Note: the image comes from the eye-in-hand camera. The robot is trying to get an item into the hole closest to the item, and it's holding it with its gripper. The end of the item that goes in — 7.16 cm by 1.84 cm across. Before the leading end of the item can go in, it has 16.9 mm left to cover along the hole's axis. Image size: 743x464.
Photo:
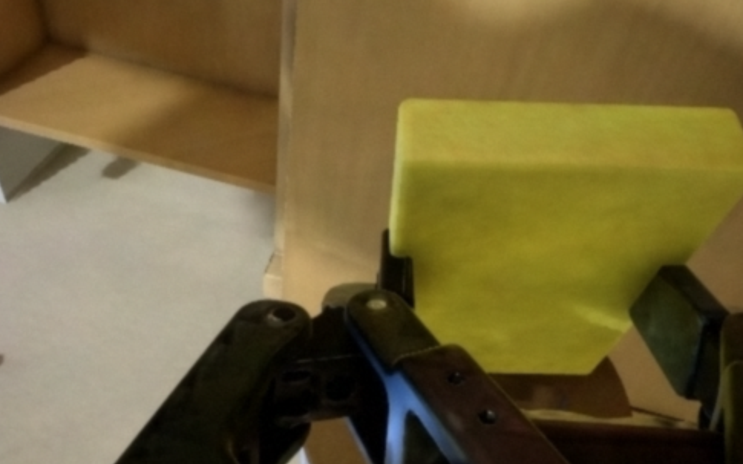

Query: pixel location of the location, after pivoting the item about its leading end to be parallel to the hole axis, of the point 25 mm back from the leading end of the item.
(497, 303)
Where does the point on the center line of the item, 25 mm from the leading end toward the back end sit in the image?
(497, 318)
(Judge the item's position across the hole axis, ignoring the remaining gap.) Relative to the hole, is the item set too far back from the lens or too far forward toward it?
Too far back from the lens, 7.8 mm.
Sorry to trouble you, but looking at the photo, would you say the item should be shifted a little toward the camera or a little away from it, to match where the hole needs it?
toward
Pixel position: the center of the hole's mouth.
(465, 392)
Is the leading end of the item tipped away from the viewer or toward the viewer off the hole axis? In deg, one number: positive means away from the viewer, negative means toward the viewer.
12
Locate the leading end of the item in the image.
(484, 349)
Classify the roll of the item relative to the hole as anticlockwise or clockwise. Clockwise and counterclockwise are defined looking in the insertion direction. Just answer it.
Anticlockwise
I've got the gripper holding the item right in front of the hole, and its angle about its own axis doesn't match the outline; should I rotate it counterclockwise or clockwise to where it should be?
Rotate it 12° clockwise.
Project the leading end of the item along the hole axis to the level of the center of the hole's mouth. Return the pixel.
(477, 376)
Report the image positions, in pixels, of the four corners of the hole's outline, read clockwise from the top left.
(372, 350), (567, 390), (568, 440), (360, 395)
